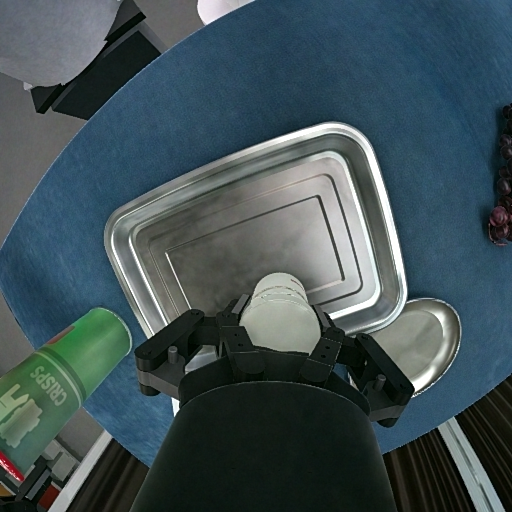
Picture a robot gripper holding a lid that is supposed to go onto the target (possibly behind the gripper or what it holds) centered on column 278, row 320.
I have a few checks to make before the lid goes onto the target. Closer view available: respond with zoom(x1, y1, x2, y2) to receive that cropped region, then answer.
zoom(230, 270, 340, 380)
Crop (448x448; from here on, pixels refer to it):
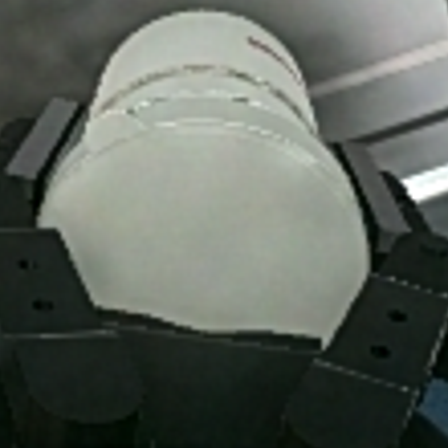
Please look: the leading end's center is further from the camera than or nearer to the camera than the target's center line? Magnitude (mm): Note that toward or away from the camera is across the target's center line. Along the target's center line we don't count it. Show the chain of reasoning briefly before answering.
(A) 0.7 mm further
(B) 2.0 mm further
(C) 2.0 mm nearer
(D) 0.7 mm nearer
Leading end at [199, 245], target at [199, 207]
Gap along the axis ≈ 16.9 mm
Pushed straight on, it lands at [200, 197]
Its miss has a component of 9.6 px nearer to the camera
Scale that way ≈ 4.91 px/mm
Offset = 9.6 / 4.91 = 2.0 mm
Final answer: C
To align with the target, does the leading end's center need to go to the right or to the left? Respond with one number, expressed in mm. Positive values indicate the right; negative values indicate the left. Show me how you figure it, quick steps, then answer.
Leading end at [199, 245], target at [199, 207]
Gap along the axis ≈ 16.9 mm
Pushed straight on, it lands at [200, 197]
Its miss has a component of 1.5 px to the right
Scale that way ≈ 5.61 px/mm
Offset = 1.5 / 5.61 = 0.3 mm
Final answer: -0.3
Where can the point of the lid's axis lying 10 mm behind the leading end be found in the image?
[198, 277]
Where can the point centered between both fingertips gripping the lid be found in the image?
[201, 174]
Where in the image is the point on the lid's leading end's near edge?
[203, 95]
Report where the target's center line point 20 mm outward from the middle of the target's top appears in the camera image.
[197, 265]
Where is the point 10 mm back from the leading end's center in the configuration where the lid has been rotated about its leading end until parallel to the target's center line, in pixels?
[198, 278]
